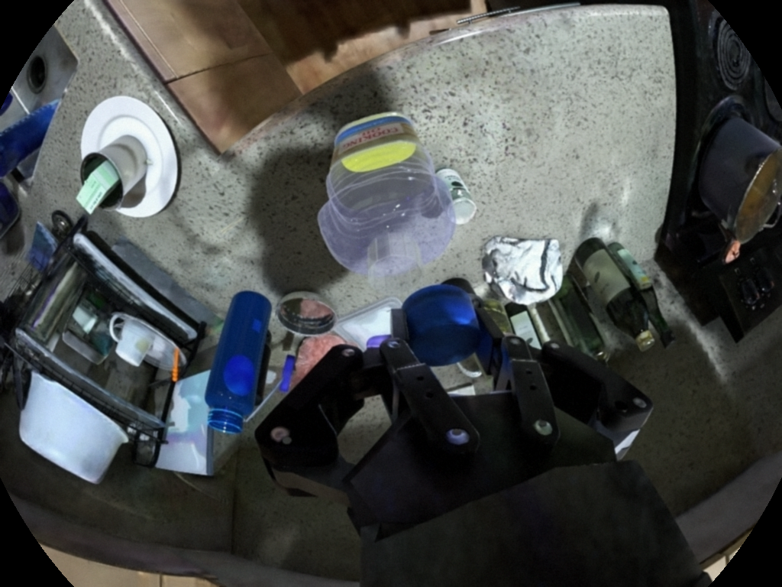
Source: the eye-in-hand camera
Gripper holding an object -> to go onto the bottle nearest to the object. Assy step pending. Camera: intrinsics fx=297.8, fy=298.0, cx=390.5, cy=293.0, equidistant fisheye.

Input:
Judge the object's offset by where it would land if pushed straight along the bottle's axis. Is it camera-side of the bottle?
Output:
No.
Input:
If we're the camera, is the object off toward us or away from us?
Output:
away from us
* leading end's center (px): (436, 308)
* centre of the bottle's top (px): (395, 276)
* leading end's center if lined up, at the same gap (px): (399, 310)
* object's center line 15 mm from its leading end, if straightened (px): (440, 330)
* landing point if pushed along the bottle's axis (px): (428, 274)
